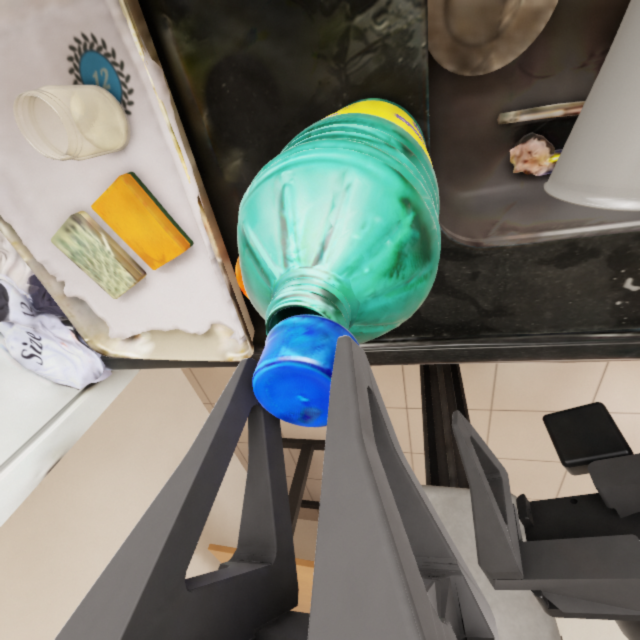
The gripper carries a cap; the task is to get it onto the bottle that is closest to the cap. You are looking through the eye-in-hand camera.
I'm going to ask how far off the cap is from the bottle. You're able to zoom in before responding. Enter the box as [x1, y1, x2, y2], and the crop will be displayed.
[210, 260, 400, 450]
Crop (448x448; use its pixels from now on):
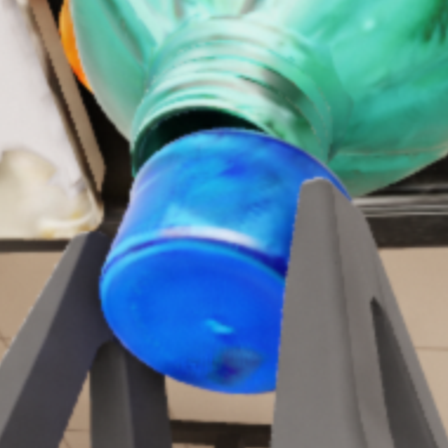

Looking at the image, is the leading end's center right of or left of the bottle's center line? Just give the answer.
Right

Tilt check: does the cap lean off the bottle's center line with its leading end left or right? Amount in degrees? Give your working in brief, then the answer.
Leading end at (245, 219)
20 mm back along its center line: (214, 322)
If it were straight, that would be at (211, 322)
The difference has a component of 2.4 px right
At about 7.66 px/mm, that's 2.4 / 7.66 = 0.3 mm
Its rear end leans asin(0.3 / 20) = 1° that way, so its leading end points left
Answer: 1° left

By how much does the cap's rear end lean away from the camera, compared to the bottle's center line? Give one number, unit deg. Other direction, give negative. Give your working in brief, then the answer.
If it were straight, the cap would be seen about 45° from end-on
It's seen about 44° from end-on
Its rear end leans 45 - 44 = 1° towards the camera, so its leading end points away from the camera
Answer: -1

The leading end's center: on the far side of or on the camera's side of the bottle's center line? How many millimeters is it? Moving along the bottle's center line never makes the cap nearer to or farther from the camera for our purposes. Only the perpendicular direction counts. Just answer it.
4.2 mm to the far side

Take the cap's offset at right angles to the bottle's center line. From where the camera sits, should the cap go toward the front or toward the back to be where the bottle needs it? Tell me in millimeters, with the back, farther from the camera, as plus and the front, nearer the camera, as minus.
-4.2 mm

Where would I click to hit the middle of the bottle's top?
(216, 179)

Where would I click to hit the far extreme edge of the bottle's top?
(196, 239)

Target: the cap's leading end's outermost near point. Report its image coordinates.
(277, 134)

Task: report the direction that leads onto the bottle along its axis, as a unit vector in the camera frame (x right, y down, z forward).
[0.20, -0.59, 0.78]

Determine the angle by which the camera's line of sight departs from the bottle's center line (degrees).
43

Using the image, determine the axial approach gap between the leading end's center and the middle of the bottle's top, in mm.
1.7

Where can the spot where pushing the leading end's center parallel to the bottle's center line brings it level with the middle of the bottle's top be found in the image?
(247, 212)
